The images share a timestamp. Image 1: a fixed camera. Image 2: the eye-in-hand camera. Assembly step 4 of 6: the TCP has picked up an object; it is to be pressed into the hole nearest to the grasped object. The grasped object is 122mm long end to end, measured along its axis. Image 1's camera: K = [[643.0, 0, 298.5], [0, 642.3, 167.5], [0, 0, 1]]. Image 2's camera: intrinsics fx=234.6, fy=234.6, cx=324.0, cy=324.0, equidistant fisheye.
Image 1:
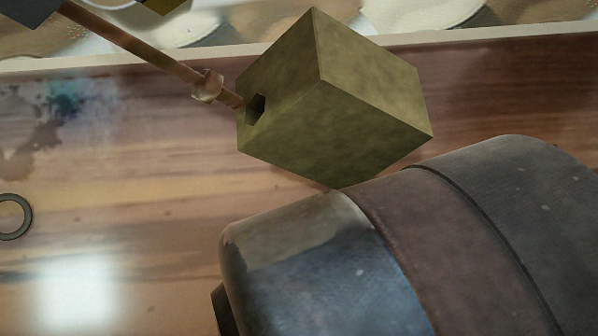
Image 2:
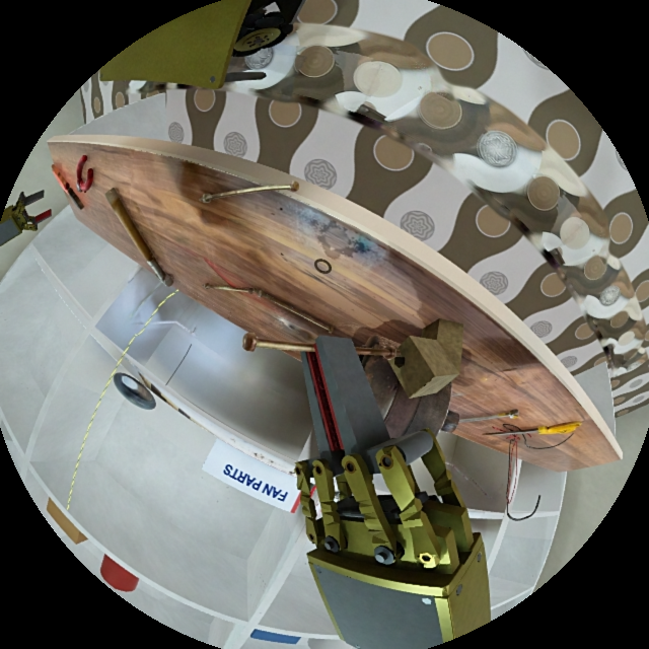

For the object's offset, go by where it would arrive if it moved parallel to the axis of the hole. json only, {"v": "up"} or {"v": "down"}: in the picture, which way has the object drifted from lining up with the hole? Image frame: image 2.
{"v": "up"}
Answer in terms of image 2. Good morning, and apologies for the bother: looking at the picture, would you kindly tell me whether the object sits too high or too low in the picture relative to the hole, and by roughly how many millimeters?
Too high, by 6 mm
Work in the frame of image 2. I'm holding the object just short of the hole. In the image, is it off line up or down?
up
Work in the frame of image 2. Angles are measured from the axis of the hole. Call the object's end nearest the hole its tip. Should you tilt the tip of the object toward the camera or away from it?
toward
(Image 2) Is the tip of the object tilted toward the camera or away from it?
away
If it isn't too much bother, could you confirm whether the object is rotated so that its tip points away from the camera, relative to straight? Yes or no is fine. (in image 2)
Yes
